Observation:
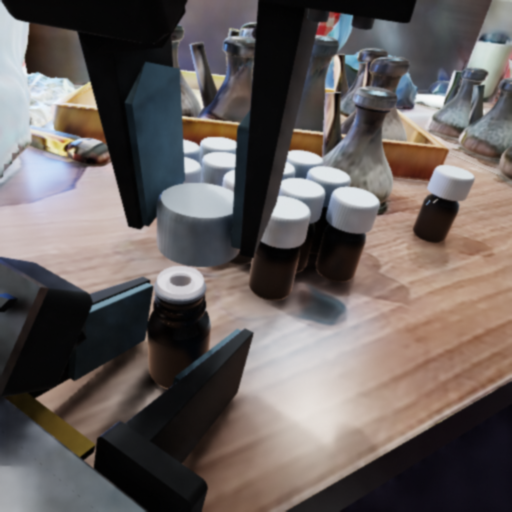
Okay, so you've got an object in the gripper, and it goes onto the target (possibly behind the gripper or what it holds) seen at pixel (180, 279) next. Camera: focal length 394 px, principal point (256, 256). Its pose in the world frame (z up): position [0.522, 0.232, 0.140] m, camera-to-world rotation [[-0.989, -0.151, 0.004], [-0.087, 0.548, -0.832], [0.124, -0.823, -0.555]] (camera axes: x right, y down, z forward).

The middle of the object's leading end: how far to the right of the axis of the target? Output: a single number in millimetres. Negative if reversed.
5.9

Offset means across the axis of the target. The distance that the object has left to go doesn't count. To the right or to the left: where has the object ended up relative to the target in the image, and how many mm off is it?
To the right, 5.9 mm

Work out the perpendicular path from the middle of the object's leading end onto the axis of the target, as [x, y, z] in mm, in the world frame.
[7.0, -4.5, 0.0]

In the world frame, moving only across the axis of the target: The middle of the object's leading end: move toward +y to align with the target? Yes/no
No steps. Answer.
no

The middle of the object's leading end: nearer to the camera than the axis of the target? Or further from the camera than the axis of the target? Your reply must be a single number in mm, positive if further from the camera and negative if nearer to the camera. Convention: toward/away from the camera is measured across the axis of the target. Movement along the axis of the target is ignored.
-5.8

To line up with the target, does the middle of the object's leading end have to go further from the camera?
yes

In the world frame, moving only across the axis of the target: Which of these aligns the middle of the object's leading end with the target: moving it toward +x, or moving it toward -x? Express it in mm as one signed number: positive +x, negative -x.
7.0
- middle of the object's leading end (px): (199, 243)
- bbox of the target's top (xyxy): [156, 265, 203, 294]
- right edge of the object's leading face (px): (240, 245)
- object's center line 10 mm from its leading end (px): (200, 216)
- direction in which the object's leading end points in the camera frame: [-0.13, 0.83, 0.54]
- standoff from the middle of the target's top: 19.7 mm
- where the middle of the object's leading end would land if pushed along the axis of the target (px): (196, 289)
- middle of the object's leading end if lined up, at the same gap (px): (181, 233)
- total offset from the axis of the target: 8.3 mm
